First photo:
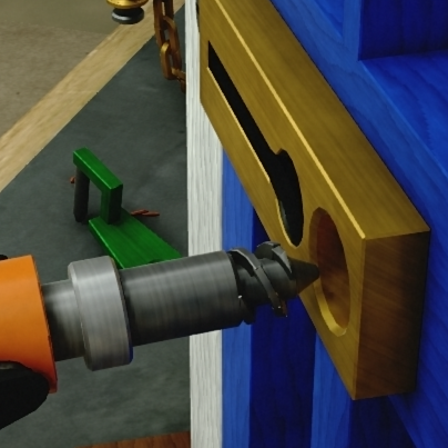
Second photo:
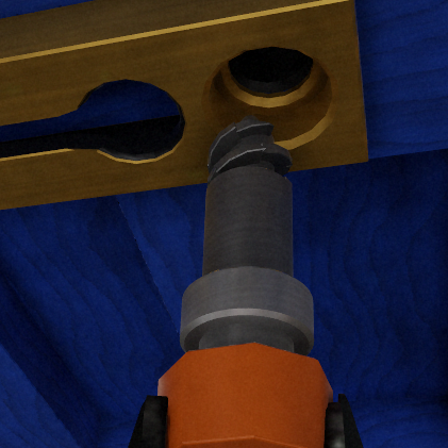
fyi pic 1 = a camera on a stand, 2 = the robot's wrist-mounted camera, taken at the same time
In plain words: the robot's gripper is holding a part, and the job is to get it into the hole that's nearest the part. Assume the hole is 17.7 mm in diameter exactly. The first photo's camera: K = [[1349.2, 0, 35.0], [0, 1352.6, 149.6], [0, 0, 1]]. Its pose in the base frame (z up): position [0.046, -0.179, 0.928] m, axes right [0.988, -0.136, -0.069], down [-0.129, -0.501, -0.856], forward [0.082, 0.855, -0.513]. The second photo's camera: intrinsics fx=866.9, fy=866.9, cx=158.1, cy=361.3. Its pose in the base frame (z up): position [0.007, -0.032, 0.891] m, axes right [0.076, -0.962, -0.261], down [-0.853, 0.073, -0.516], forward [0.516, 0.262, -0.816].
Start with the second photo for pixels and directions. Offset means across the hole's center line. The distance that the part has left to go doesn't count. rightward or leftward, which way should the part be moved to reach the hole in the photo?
rightward
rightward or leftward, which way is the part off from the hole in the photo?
leftward
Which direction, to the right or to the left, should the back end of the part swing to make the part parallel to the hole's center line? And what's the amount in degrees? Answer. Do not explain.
0°
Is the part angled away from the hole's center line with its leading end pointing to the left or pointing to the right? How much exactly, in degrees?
0°
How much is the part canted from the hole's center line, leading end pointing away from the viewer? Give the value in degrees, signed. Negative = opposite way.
-4
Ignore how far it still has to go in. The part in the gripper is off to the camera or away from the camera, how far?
Away from the camera, 2.7 mm.
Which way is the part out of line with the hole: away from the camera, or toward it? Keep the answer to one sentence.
It is out of line away from the camera.
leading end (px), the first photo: (318, 271)
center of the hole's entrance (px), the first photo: (331, 271)
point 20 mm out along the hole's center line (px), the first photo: (203, 289)
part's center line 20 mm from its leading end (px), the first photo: (192, 295)
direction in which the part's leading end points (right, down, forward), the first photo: [0.98, -0.18, 0.05]
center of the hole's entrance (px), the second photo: (269, 100)
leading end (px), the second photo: (250, 119)
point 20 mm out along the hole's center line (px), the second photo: (268, 205)
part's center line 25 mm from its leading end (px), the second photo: (247, 260)
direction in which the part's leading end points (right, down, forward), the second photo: [0.06, -0.89, 0.46]
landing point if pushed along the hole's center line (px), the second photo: (250, 115)
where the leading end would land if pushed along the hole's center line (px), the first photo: (323, 270)
